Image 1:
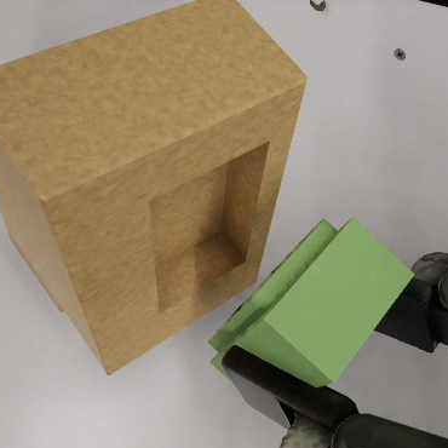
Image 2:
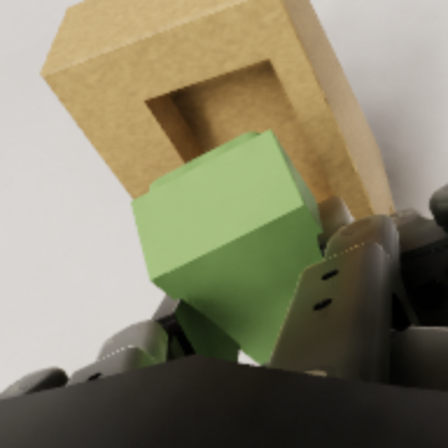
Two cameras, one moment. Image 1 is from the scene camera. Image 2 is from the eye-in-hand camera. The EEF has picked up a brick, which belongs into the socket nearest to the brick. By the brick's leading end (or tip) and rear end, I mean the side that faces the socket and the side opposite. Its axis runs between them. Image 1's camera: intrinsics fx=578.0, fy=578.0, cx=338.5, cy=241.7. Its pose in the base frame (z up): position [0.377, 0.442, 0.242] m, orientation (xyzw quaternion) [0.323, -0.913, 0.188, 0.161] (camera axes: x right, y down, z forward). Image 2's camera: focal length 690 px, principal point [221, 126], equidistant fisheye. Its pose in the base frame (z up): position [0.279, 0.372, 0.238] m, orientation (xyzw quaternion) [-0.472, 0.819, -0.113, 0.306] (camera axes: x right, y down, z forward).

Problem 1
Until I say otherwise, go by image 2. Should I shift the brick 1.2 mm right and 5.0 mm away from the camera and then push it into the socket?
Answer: No. Swing the brick's rear end 18° left and 6° towards the camera, pivoting on its leading end. Then make that move, and slide it straight in.

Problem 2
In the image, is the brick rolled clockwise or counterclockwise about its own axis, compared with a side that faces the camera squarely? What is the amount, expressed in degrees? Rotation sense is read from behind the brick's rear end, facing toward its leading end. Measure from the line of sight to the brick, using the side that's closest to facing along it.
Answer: 11° counterclockwise
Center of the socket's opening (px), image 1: [207, 238]
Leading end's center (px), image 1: [258, 287]
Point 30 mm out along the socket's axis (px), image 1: [273, 321]
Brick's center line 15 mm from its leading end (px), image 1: [301, 325]
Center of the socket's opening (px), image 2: [256, 171]
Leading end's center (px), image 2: [251, 219]
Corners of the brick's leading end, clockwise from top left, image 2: [143, 184], [256, 125], [335, 246], [247, 288]
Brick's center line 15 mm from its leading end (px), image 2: [271, 271]
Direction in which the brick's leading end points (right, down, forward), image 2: [-0.27, -0.69, 0.67]
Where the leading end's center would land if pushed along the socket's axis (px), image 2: [252, 157]
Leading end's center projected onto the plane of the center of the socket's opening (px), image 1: [211, 227]
